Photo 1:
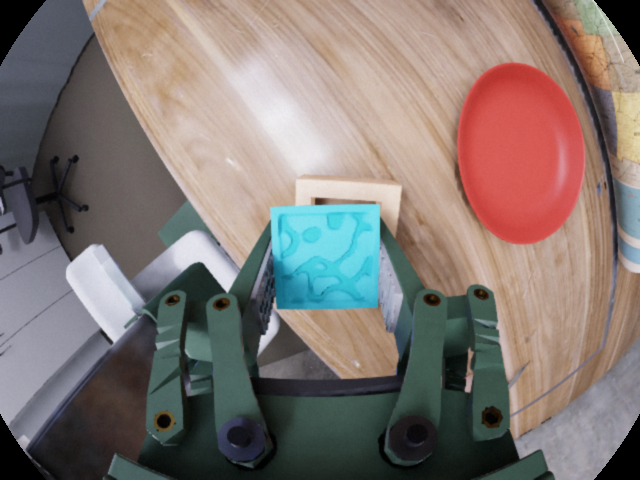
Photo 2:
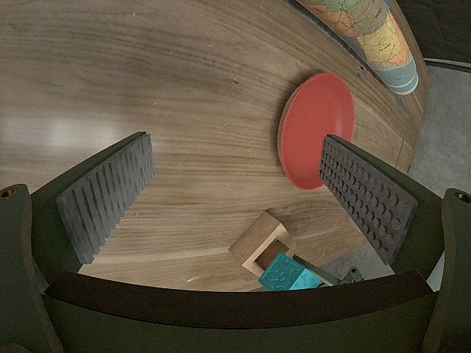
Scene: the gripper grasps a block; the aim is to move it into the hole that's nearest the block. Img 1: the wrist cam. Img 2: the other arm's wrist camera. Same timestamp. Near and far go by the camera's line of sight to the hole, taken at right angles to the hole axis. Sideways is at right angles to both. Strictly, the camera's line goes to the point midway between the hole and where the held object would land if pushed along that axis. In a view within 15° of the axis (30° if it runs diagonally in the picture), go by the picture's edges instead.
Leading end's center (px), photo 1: (326, 242)
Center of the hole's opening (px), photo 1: (344, 233)
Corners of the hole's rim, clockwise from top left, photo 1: (311, 197), (382, 201), (374, 266), (309, 261)
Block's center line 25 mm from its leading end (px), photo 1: (326, 249)
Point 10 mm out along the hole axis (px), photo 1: (344, 237)
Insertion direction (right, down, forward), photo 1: [0.09, -0.34, 0.94]
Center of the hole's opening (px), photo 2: (272, 255)
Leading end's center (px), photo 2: (278, 272)
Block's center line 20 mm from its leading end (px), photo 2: (287, 279)
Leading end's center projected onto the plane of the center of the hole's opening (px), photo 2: (266, 261)
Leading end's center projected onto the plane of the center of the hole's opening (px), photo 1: (328, 229)
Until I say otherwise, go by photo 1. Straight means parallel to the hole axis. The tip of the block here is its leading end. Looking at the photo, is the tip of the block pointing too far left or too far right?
It's pointing too far left.
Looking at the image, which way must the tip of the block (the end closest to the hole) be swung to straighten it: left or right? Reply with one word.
right
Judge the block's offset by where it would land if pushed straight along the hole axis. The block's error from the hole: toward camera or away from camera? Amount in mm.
Toward camera, 1.3 mm.
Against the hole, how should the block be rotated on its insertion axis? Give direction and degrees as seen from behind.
Clockwise 4°
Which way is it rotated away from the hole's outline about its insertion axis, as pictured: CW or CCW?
CCW
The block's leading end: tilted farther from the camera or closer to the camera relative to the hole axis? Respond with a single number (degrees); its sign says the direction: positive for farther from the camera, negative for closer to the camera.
12
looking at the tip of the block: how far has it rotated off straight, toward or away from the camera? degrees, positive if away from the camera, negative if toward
+12°
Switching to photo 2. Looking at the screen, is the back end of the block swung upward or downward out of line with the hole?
upward
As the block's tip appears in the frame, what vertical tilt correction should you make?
Tip tilted up
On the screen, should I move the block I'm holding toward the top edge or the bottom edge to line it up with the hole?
top
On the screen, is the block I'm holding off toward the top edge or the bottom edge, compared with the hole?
bottom
